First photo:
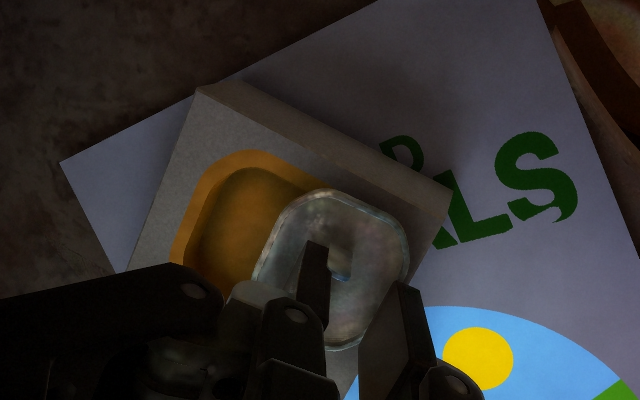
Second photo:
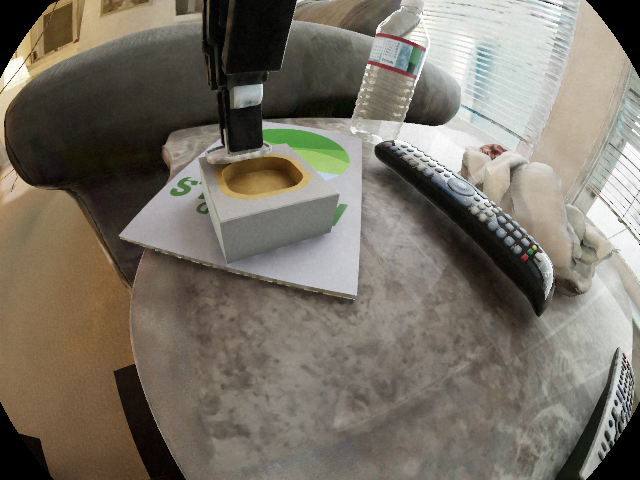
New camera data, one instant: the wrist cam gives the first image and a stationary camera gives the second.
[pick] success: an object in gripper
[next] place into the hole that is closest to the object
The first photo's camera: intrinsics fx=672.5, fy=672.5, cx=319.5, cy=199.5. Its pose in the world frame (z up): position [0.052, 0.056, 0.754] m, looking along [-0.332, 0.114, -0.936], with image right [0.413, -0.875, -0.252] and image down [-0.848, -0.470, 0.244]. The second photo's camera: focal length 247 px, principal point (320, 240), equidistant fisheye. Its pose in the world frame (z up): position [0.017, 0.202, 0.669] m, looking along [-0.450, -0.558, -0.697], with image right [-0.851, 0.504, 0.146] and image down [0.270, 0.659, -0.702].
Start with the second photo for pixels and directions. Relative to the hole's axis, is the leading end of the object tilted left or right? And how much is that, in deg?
Right, 5°
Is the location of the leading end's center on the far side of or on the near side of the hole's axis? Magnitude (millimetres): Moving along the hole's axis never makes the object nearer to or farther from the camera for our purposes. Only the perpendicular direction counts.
Far side, 14.6 mm
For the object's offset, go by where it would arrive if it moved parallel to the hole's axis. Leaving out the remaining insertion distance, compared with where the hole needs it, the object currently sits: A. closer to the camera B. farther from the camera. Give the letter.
B
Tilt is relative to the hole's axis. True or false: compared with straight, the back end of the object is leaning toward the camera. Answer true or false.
false
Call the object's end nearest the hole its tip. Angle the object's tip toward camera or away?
away
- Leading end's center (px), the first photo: (329, 269)
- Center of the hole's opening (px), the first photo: (260, 256)
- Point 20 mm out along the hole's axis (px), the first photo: (231, 284)
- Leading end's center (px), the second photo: (238, 153)
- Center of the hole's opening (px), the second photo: (262, 173)
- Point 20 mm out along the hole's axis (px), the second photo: (262, 141)
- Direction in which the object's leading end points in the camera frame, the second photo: [-0.02, 0.81, 0.59]
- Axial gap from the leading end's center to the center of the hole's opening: 6.4 mm
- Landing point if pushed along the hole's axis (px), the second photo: (238, 162)
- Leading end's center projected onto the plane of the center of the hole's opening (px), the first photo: (335, 260)
